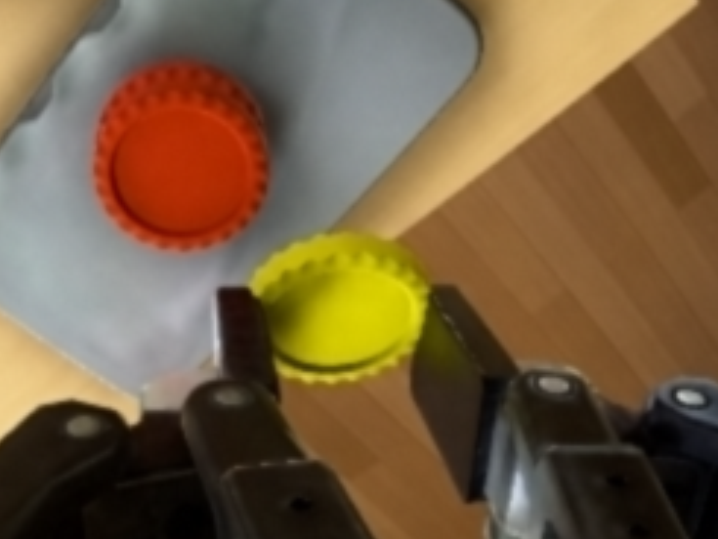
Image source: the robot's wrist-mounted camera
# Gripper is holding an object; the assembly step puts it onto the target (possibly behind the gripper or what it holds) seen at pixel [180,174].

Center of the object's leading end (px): (336, 298)
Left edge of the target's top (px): (92, 179)
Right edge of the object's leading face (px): (427, 290)
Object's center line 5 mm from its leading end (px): (340, 320)
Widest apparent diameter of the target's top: 176 px
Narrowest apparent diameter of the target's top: 160 px
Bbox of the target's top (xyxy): [93, 91, 268, 252]
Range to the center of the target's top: 18.1 cm
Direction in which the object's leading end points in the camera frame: [-0.06, -0.67, 0.74]
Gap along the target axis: 19.9 mm
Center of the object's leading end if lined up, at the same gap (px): (175, 224)
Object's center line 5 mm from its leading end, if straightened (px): (338, 314)
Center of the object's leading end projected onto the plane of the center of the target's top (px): (326, 243)

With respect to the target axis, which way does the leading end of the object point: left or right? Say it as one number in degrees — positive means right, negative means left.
-3

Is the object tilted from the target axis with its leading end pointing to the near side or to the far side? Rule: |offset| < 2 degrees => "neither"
Near side

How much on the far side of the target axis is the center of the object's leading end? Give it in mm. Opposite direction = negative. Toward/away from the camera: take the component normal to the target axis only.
15.6

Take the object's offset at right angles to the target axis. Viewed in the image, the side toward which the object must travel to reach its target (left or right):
Left

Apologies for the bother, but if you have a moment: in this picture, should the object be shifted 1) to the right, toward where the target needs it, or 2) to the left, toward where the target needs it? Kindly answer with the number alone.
2
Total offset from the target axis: 30.5 mm
